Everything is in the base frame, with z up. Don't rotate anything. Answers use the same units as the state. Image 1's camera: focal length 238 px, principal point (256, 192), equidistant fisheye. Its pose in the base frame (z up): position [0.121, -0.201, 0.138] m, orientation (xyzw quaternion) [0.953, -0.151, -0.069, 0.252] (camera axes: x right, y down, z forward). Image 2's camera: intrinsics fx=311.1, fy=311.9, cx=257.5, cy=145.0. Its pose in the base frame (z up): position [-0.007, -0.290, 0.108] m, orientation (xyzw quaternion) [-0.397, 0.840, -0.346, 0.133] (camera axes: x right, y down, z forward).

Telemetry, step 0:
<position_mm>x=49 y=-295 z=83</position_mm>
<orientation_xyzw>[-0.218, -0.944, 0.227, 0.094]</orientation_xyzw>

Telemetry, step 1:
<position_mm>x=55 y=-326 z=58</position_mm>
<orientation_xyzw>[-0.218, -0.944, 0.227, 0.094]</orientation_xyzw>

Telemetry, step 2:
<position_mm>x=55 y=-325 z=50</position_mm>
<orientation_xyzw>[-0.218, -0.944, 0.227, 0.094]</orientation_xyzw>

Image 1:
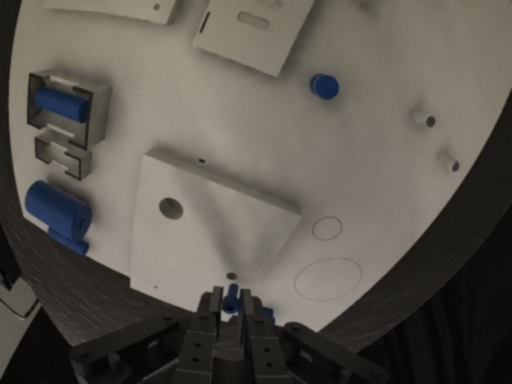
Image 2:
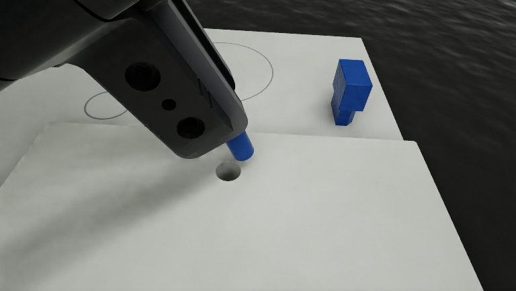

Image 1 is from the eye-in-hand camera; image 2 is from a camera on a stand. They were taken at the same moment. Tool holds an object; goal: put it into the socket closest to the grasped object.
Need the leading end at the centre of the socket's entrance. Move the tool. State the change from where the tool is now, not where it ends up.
x=0 y=7 z=-5
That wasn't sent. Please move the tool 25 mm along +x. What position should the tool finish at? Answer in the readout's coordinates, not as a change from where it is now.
x=80 y=-325 z=50
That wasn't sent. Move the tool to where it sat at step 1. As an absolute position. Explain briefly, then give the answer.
Now at x=55 y=-325 z=50
Move by x=0 y=-1 z=8
x: 55 + 0 = 55
y: -325 - 1 = -326
z: 50 + 8 = 58
Answer: x=55 y=-326 z=58
